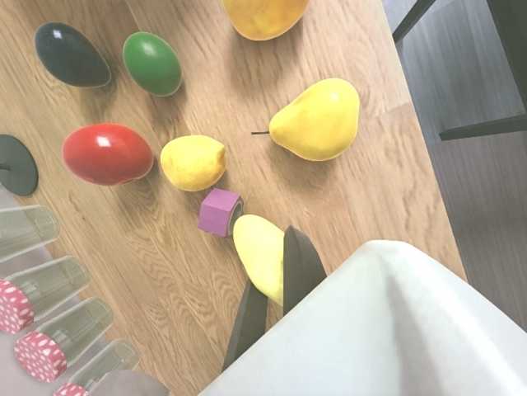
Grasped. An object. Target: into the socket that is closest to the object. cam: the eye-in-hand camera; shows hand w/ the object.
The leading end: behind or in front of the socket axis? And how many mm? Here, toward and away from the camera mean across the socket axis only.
Unclear from this view: probably between 16.0 mm in front and 3.0 mm behind. A closer look or another angle would help.
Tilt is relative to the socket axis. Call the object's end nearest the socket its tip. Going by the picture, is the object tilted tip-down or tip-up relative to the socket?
tip-up
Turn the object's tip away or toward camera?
toward
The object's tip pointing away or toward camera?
away
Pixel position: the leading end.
[239, 219]
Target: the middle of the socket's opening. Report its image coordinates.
[235, 217]
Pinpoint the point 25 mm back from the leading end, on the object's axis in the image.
[252, 234]
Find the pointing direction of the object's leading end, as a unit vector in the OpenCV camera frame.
[-0.65, -0.65, 0.39]
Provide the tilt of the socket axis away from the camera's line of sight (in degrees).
75 degrees
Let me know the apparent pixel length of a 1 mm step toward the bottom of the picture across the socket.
0.8
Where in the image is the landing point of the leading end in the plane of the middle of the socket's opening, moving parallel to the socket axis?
[234, 217]
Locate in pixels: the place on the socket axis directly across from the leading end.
[240, 219]
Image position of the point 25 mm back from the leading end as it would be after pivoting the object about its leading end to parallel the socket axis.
[259, 224]
